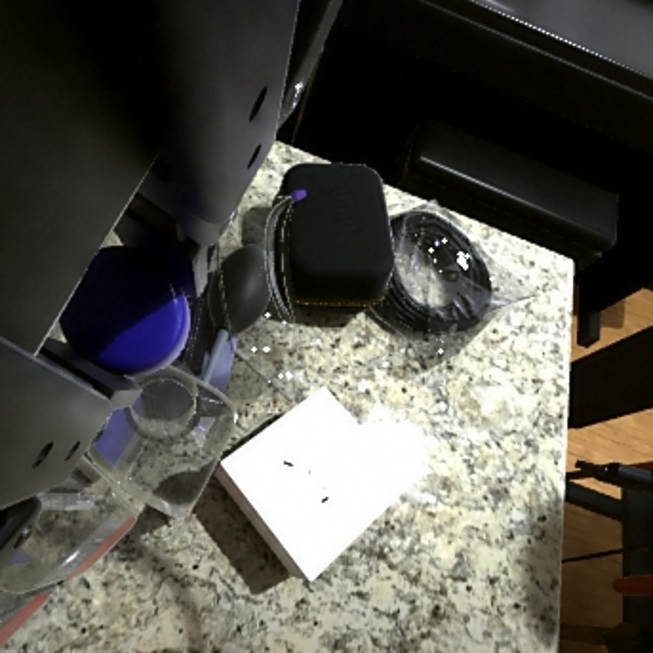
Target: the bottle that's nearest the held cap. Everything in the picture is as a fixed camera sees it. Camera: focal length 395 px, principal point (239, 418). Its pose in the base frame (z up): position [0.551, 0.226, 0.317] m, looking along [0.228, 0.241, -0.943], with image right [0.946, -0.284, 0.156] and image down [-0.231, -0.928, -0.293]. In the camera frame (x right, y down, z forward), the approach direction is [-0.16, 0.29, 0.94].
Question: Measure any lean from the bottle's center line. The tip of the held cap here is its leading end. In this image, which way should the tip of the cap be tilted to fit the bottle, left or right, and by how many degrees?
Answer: Left, 8 degrees
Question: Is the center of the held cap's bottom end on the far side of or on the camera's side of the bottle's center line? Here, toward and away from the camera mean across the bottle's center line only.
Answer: Far side
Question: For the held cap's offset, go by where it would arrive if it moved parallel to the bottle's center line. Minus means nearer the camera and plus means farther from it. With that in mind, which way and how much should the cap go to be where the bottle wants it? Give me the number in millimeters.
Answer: -7.0 mm
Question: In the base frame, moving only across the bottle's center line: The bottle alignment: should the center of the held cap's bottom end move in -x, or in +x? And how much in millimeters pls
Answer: +x, 4.7 mm
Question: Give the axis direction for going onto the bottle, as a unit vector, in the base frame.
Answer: [0.00, 0.00, -1.00]
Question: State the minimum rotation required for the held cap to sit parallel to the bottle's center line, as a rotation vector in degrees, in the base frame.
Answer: [-21, 10, 0]
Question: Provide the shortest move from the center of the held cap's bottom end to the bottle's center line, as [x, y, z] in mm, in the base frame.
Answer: [4.7, -7.6, 0.0]
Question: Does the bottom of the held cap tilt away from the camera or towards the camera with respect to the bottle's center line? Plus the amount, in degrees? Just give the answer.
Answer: Away, 22°
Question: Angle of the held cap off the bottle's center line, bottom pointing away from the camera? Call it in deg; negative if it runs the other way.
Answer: +22
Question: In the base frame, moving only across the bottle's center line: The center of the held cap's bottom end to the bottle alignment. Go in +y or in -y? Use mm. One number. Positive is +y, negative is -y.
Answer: -7.6
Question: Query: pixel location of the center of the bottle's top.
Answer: (161, 388)
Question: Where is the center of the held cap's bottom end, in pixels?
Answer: (134, 320)
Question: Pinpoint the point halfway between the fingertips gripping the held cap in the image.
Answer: (138, 323)
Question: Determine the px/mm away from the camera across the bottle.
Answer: 2.6
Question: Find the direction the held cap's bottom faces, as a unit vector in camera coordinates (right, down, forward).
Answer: [-0.08, -0.10, 0.99]
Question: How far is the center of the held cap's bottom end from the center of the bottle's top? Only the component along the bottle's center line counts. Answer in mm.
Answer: 35.7 mm
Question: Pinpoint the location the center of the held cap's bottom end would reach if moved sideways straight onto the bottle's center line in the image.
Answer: (158, 341)
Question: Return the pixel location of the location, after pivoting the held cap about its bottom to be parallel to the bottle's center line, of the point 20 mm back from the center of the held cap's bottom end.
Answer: (126, 275)
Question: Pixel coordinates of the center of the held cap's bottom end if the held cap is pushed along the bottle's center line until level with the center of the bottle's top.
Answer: (144, 372)
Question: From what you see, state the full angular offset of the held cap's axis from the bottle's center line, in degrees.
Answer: 23°
